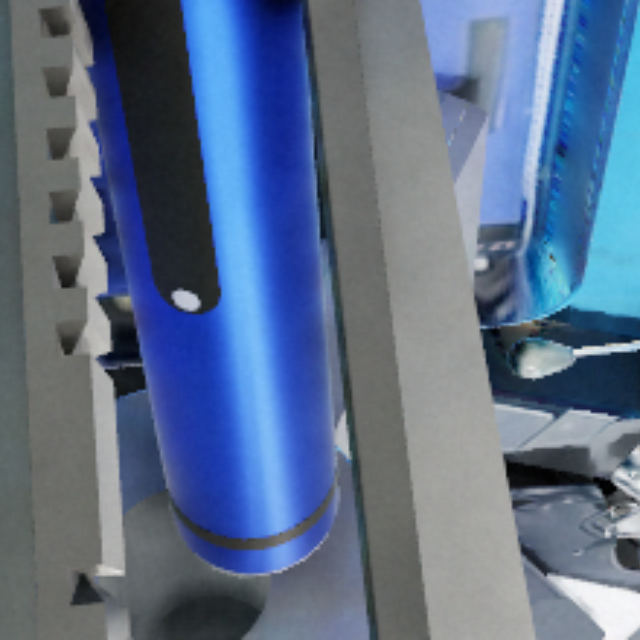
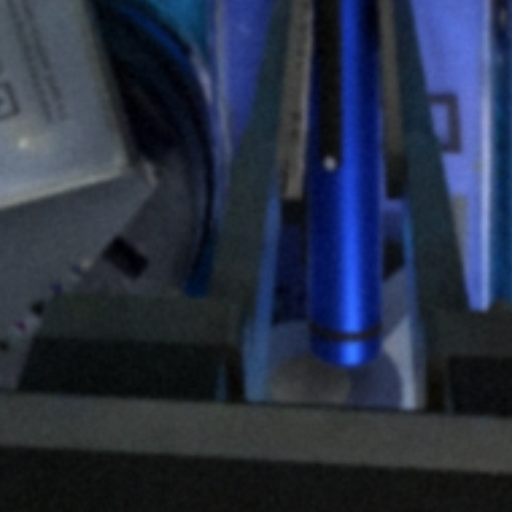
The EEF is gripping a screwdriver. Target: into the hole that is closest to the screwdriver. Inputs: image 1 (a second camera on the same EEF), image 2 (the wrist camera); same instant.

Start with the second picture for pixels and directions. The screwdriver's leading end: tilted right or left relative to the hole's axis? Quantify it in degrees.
1° left
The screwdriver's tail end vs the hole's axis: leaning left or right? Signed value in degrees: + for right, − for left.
+1
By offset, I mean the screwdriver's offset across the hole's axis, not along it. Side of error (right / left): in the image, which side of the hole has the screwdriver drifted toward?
Right
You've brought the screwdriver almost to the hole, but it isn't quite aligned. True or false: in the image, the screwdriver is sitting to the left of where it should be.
False
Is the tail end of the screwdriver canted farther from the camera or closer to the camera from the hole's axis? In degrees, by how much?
13° farther
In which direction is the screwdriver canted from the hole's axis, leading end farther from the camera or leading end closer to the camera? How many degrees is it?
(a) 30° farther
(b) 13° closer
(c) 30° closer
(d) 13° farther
b
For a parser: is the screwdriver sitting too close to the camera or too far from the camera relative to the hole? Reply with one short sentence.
It is too far from the camera.
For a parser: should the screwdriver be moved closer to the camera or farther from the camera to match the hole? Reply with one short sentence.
It should be moved closer to the camera.
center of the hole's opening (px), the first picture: [184, 572]
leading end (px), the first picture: [256, 508]
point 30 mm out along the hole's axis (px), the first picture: [151, 458]
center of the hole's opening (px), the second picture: [310, 383]
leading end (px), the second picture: [345, 352]
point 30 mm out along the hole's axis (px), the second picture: [307, 252]
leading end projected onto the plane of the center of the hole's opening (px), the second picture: [345, 370]
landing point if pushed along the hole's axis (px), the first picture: [258, 522]
